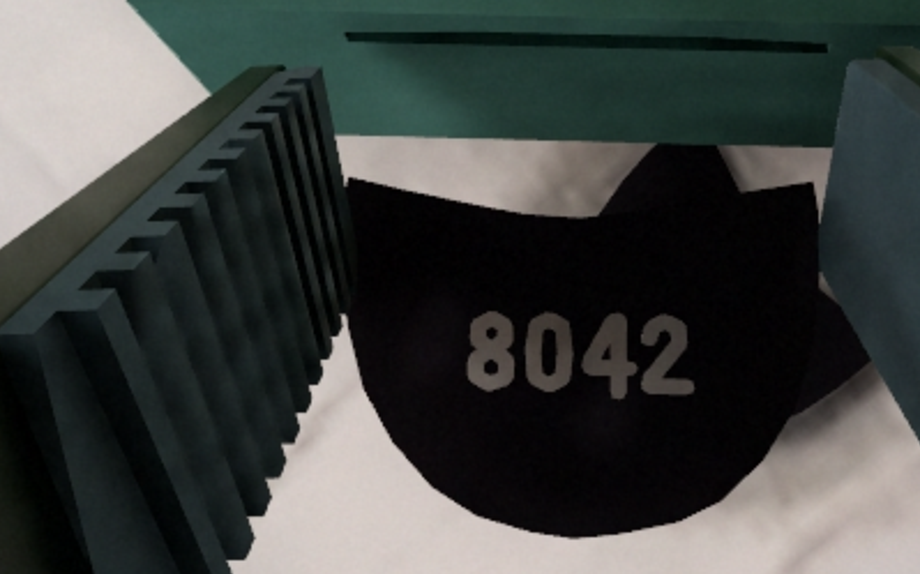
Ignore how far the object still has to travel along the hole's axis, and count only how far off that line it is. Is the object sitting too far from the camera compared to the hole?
Yes

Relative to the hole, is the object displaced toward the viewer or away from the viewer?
Away from the viewer

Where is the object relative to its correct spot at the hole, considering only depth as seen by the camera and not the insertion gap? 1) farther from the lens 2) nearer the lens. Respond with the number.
1

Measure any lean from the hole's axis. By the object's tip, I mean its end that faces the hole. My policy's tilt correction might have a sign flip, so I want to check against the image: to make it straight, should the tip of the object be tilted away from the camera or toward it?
The tip should be tilted away from the camera.
